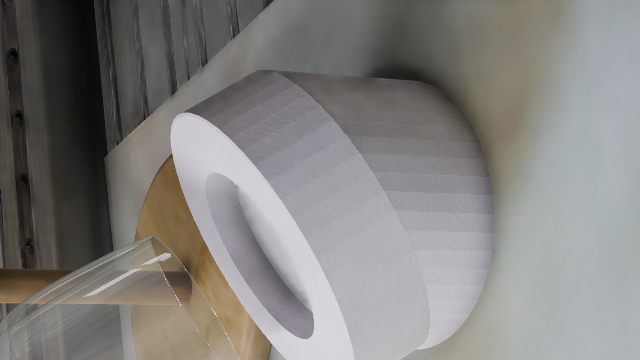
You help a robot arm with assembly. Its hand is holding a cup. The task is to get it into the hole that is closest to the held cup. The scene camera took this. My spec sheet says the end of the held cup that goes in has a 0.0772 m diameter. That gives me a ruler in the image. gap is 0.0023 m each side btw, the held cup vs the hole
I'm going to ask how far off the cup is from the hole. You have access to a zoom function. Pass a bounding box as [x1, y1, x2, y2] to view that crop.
[30, 40, 350, 360]
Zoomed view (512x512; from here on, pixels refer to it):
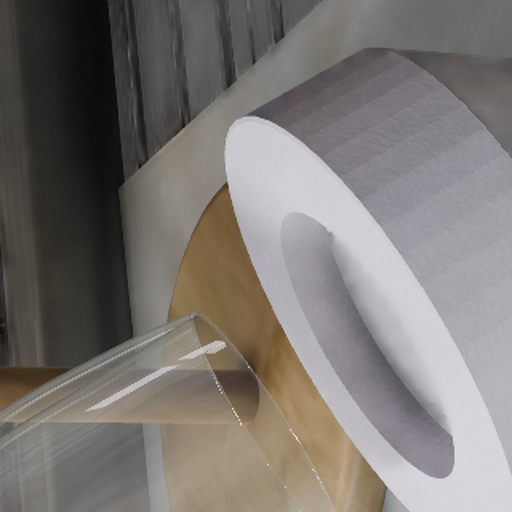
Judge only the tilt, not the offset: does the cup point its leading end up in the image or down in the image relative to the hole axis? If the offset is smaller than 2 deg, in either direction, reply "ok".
ok
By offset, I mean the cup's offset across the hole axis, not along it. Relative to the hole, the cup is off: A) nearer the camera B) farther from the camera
B
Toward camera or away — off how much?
12 mm away from the camera.
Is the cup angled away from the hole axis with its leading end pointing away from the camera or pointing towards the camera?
towards
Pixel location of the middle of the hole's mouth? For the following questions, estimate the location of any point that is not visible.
x=365, y=346
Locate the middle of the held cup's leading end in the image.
x=267, y=426
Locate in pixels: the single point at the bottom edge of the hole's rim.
x=445, y=477
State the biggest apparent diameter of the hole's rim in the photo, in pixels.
307 px
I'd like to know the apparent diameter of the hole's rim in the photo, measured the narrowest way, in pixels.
83 px
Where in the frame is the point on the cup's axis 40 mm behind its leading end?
x=140, y=508
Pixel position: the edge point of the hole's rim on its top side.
x=286, y=214
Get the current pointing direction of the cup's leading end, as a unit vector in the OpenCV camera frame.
[0.82, -0.52, 0.23]
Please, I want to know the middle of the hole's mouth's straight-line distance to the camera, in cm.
82.6 cm
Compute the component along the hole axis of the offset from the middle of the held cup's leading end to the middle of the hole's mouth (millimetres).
31 mm
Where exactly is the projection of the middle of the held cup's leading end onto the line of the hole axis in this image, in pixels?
x=267, y=405
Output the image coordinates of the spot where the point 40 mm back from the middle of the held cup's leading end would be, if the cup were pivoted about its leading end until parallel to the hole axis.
x=140, y=503
